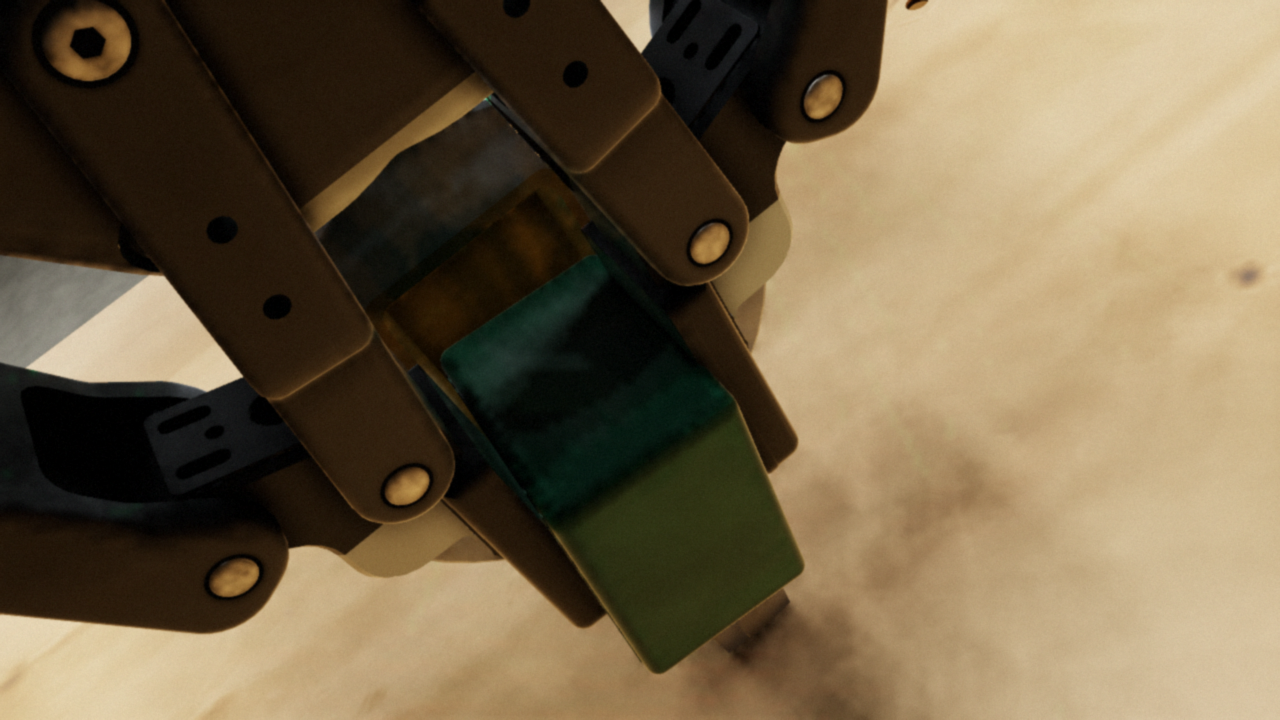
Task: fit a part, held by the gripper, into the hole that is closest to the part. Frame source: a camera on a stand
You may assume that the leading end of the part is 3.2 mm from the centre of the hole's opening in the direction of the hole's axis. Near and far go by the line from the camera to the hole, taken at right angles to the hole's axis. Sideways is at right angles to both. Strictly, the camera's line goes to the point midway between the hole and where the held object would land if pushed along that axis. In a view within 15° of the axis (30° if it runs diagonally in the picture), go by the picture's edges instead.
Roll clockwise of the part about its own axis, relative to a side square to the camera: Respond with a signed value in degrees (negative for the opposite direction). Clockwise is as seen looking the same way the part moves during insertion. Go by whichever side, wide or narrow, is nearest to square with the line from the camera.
6
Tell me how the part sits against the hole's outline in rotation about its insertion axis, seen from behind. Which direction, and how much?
Clockwise, 6 degrees
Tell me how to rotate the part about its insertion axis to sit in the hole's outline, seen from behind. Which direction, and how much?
Counterclockwise, 6 degrees
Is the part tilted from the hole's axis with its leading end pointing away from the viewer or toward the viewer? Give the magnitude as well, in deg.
Toward, 5°
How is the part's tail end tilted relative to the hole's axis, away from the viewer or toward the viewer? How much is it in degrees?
Away, 5°
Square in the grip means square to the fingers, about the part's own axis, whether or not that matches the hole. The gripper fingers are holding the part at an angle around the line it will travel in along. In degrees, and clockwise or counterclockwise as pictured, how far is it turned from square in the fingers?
6 degrees, clockwise
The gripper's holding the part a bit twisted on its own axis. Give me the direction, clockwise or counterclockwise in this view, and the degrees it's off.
Clockwise, 6°
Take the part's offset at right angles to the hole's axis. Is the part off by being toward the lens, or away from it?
Away from the lens, 6.0 mm.
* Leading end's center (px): (566, 388)
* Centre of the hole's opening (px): (541, 347)
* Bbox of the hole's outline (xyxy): [375, 179, 681, 493]
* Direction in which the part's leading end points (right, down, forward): [-0.48, -0.54, 0.69]
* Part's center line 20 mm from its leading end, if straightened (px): (629, 463)
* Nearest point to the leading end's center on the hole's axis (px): (550, 358)
